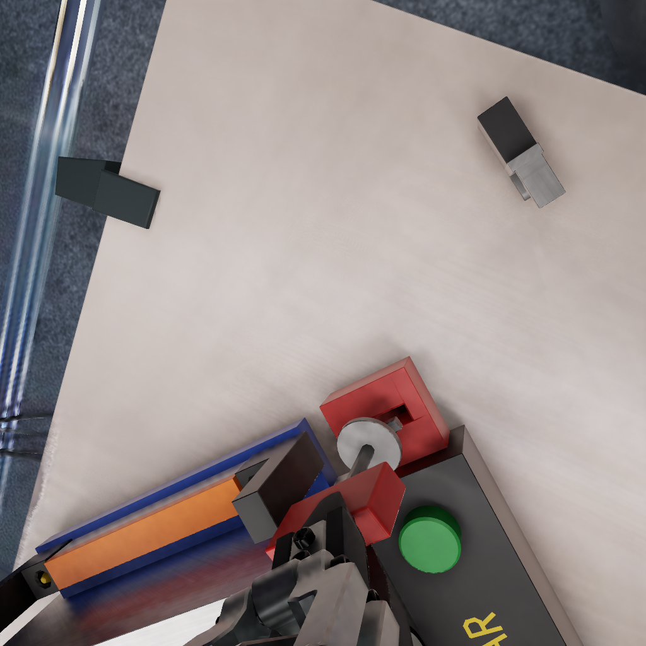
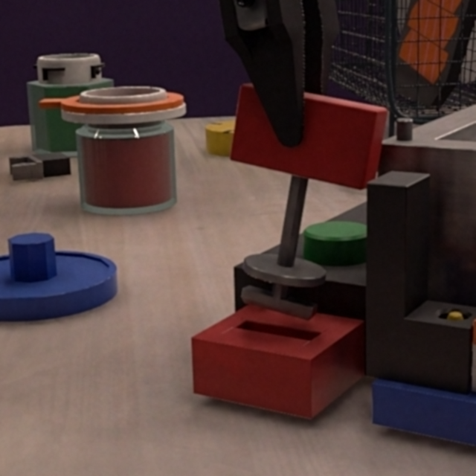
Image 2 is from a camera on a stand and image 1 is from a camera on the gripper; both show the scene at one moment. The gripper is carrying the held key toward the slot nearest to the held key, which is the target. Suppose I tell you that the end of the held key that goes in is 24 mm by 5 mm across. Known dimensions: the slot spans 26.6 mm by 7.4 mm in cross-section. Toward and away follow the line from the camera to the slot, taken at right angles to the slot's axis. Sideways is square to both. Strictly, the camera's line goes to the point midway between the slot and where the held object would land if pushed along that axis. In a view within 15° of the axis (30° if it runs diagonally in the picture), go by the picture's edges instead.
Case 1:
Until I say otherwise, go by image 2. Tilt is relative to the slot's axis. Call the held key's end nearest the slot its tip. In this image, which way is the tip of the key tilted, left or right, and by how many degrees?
Left, 10 degrees
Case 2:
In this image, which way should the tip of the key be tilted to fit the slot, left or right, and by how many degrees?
Right, 10 degrees
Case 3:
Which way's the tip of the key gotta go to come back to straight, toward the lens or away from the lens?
Away
